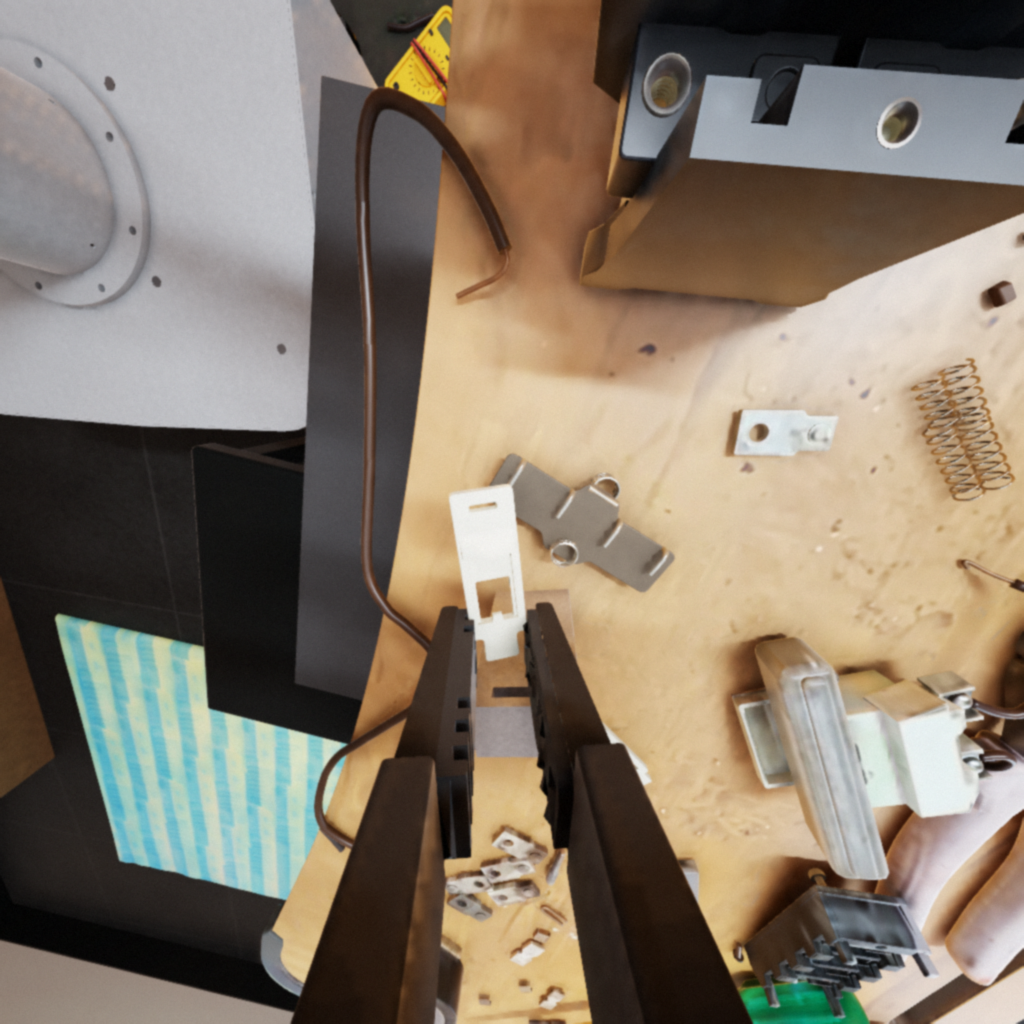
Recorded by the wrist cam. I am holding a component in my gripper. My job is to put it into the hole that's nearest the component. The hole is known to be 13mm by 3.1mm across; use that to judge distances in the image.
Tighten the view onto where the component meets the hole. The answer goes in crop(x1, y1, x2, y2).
crop(380, 440, 730, 790)
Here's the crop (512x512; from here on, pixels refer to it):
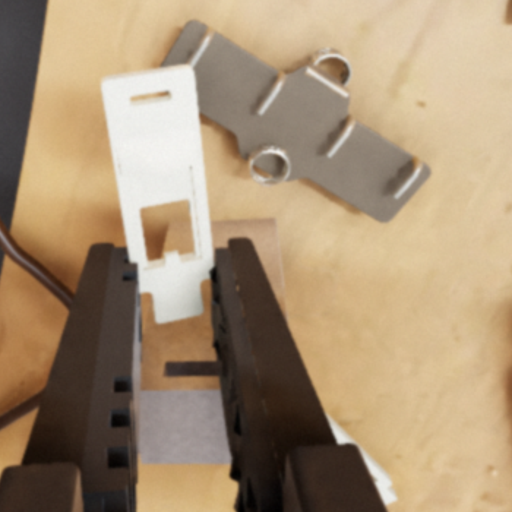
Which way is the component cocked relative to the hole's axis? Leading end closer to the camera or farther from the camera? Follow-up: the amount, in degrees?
farther, 1 degree
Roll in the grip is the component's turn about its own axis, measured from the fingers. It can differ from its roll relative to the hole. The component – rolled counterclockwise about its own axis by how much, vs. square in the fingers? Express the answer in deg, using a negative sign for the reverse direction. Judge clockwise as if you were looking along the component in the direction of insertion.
7
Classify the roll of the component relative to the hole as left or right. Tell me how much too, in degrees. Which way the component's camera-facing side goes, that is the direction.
right, 16 degrees
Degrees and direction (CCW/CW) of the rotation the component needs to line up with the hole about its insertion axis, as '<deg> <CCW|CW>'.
16 CW
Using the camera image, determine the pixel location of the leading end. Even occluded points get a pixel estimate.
(179, 314)
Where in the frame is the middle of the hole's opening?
(203, 368)
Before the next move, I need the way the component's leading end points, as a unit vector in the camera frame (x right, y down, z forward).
[0.10, 0.94, 0.32]
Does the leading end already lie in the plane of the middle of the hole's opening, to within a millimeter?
no
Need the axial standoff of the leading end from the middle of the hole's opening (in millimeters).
11.3 mm
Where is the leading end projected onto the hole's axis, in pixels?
(196, 311)
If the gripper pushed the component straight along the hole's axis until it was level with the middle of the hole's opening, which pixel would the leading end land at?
(186, 372)
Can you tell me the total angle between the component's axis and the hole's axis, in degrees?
1 degree
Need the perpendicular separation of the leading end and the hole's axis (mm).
2.7 mm
